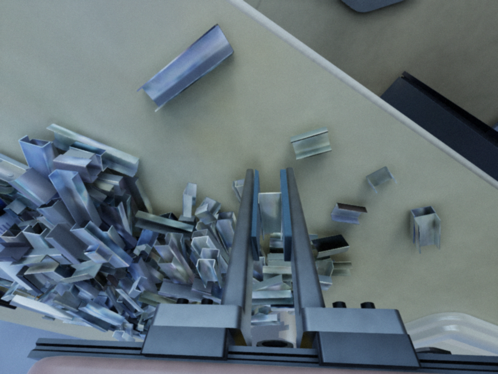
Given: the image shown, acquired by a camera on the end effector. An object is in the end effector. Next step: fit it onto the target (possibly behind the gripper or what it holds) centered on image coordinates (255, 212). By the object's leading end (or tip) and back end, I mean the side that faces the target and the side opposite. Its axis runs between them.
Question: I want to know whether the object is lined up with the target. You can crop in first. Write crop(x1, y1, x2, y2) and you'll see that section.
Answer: crop(170, 120, 350, 300)
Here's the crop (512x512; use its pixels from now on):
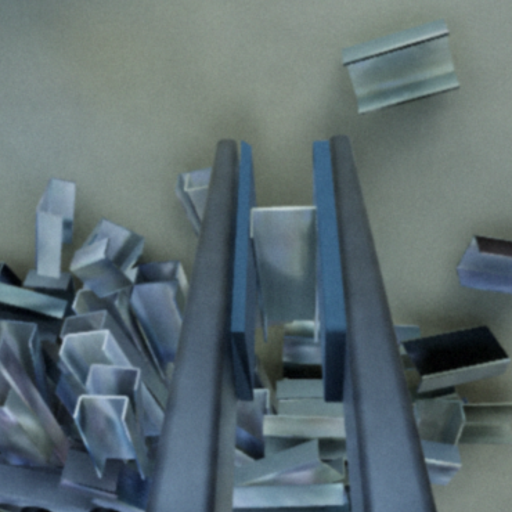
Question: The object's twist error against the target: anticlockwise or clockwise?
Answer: The twist error is clockwise.
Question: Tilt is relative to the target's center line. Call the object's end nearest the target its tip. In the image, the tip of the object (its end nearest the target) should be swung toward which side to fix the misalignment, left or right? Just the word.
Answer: right
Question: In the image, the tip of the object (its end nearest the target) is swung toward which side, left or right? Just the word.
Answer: left
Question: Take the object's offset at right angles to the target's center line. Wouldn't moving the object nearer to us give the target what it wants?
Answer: No
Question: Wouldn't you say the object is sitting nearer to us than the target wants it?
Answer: Yes
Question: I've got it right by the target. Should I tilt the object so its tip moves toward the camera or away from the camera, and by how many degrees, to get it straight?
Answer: Tip away from the camera, 15°
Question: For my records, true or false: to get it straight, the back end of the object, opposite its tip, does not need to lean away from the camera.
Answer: True
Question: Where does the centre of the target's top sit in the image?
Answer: (242,263)
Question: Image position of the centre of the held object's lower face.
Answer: (287,270)
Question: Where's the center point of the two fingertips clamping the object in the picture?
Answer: (284,181)
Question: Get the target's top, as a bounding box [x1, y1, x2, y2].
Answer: [182, 180, 293, 329]
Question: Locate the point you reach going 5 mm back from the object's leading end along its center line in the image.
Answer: (288,292)
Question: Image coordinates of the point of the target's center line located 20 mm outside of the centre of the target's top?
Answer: (237,332)
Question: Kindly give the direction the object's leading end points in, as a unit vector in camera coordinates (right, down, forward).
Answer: [0.03, -0.83, 0.56]
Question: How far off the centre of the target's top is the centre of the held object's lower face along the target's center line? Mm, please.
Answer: 11.0 mm
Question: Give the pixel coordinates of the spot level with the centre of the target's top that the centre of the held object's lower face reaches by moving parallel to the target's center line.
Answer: (288,234)
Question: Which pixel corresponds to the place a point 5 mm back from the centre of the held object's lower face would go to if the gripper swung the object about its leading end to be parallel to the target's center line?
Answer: (287,288)
